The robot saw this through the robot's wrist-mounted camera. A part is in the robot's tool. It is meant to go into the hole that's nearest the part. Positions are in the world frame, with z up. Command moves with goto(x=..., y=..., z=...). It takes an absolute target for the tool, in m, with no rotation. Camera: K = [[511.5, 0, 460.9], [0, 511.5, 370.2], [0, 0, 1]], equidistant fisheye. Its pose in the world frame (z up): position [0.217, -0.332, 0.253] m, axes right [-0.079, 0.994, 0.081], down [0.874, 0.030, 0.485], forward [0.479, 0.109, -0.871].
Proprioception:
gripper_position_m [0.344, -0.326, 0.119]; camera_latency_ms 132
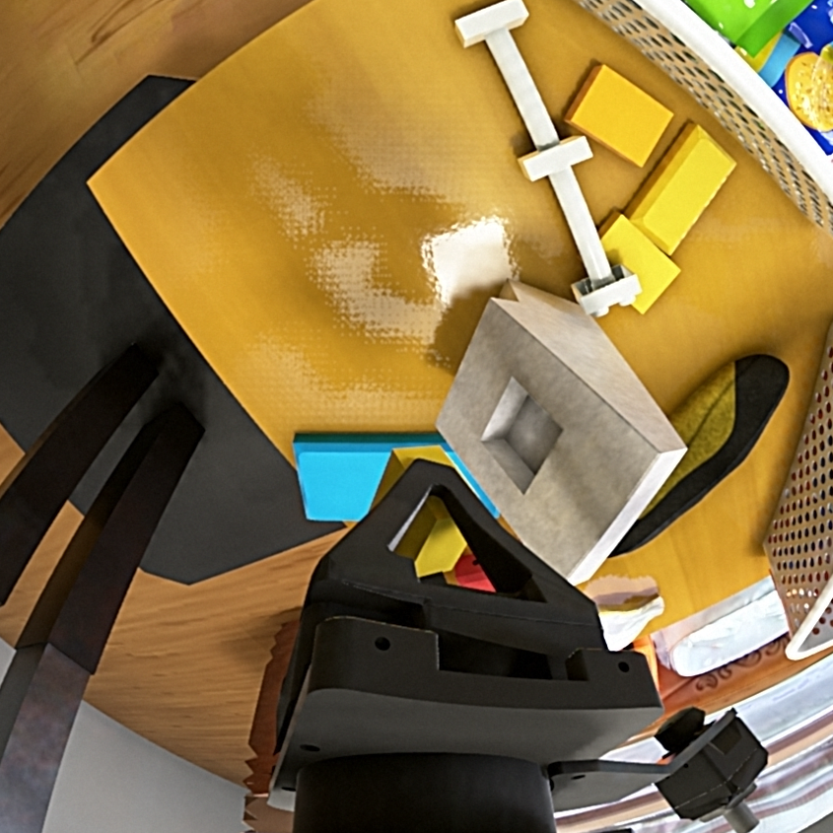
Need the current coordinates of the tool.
[0.344, -0.326, 0.119]
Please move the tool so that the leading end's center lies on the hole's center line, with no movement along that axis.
goto(x=0.325, y=-0.328, z=0.104)
